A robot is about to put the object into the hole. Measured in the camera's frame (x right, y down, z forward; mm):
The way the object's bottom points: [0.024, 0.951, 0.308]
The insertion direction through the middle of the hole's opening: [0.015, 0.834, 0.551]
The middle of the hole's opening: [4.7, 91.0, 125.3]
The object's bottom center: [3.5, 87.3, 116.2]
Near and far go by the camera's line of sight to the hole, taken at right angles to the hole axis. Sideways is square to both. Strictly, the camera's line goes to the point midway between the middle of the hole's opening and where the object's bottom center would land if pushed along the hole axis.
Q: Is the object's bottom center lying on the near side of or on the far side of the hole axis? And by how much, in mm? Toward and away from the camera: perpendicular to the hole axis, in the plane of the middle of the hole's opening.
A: 6 mm to the near side

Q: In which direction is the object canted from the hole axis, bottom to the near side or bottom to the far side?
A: near side

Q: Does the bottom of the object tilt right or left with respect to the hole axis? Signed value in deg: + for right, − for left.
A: 1.2

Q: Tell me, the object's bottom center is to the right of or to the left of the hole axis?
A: left
